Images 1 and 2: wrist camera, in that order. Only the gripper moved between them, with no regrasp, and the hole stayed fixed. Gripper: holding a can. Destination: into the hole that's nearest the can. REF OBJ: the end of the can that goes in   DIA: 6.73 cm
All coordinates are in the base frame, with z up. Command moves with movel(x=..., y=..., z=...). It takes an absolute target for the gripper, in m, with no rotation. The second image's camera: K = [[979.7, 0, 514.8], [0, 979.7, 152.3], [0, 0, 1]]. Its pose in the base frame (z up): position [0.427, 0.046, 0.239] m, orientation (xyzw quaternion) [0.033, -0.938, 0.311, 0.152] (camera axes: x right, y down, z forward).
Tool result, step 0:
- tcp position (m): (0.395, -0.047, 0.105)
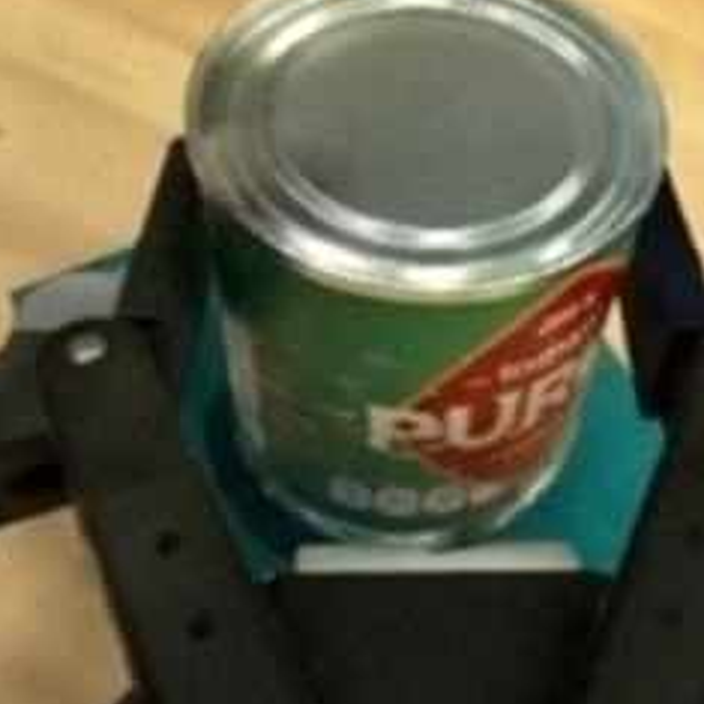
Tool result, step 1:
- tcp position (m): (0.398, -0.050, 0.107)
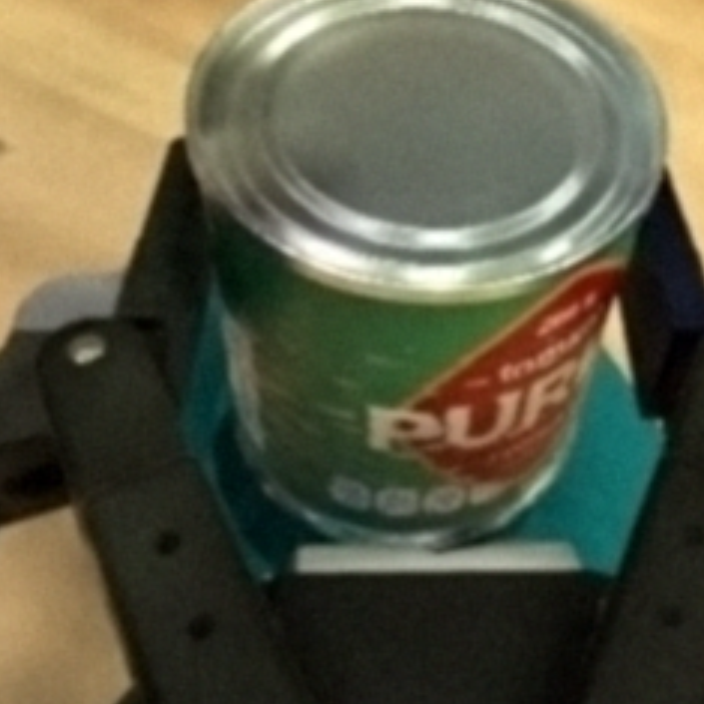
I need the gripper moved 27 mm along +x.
movel(x=0.425, y=-0.050, z=0.107)
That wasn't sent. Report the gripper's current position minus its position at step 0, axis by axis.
(0.003, -0.003, 0.002)
